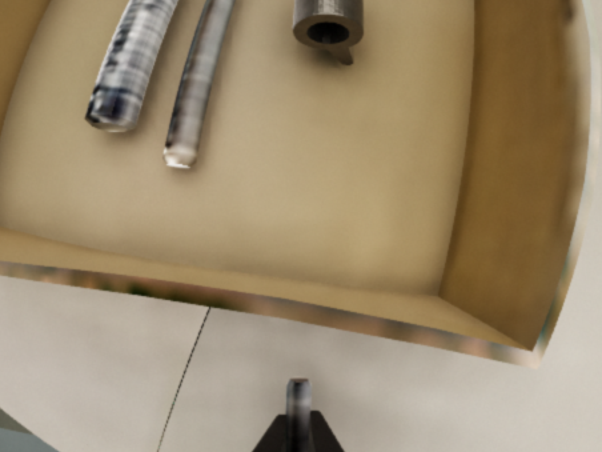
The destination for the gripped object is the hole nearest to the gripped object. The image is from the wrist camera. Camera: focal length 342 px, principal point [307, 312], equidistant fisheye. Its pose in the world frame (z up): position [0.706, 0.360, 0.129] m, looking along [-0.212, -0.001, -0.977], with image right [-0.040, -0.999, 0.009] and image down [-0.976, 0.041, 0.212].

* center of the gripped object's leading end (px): [299, 379]
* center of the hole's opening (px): [328, 33]
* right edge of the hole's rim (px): [349, 34]
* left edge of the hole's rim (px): [306, 32]
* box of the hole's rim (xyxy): [306, 21, 349, 43]
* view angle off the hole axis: 55°
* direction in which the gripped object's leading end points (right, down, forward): [0.04, -0.99, -0.15]
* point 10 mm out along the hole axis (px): [327, 57]
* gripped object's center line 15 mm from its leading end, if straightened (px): [297, 419]
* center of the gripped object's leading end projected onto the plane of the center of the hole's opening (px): [313, 32]

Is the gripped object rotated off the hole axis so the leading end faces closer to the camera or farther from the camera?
farther

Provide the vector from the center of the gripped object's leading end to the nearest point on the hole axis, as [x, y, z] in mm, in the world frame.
[-0.4, -4.9, -0.2]

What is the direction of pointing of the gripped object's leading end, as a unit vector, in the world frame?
[1.00, -0.08, -0.06]

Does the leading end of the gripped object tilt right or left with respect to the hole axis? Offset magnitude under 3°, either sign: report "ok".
ok

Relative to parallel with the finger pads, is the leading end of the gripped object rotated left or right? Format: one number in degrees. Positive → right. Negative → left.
-1

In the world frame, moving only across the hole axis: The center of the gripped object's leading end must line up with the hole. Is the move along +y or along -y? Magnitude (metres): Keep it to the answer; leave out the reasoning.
0.005 m -y

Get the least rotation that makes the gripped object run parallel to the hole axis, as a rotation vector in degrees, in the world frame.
[0, -4, 0]

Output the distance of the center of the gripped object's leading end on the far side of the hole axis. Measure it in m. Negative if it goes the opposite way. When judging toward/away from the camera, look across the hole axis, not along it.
0.000
